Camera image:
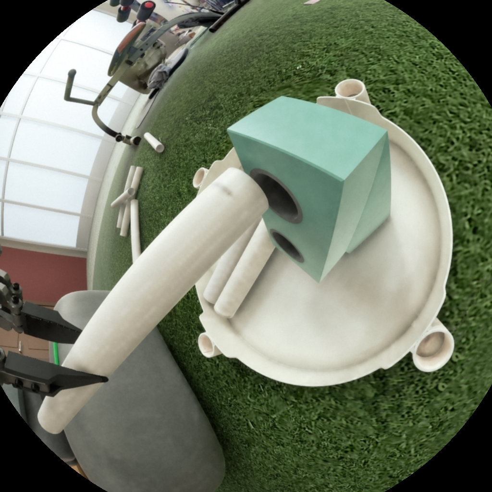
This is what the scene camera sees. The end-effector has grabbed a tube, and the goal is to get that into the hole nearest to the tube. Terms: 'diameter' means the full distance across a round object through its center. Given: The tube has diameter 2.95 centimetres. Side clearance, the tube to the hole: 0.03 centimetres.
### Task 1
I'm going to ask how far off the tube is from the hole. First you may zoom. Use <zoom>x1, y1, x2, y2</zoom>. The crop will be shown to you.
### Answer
<zoom>100, 90, 350, 340</zoom>
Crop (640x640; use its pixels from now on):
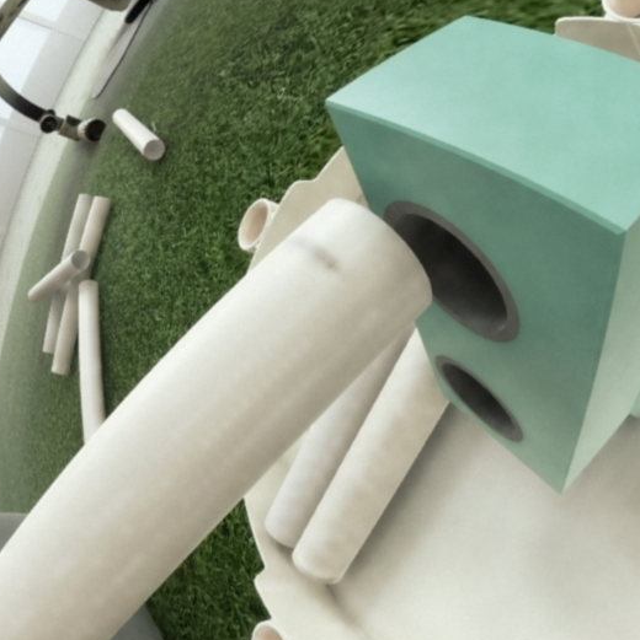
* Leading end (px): [378, 254]
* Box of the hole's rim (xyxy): [394, 213, 507, 331]
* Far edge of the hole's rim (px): [427, 288]
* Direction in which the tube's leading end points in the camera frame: [0.68, -0.71, 0.15]
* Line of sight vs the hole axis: 68°
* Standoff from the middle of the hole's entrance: 6.2 mm
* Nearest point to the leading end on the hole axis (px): [426, 294]
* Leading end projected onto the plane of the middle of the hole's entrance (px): [399, 235]

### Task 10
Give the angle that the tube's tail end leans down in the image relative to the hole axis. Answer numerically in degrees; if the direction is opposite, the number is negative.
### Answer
2

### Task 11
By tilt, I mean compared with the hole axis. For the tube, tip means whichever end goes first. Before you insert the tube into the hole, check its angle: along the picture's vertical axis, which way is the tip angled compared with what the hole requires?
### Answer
Up

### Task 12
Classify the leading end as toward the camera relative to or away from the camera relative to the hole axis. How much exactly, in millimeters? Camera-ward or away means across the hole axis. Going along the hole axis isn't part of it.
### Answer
Away, 5.5 mm

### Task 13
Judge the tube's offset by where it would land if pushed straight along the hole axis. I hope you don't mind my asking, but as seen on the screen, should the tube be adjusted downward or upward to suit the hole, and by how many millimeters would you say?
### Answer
Downward, 12.5 mm

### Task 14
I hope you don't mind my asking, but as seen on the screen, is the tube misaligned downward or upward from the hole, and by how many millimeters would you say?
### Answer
Upward, 12.5 mm

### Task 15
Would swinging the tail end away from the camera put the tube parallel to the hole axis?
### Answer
Yes

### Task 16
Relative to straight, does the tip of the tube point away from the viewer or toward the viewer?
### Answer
away
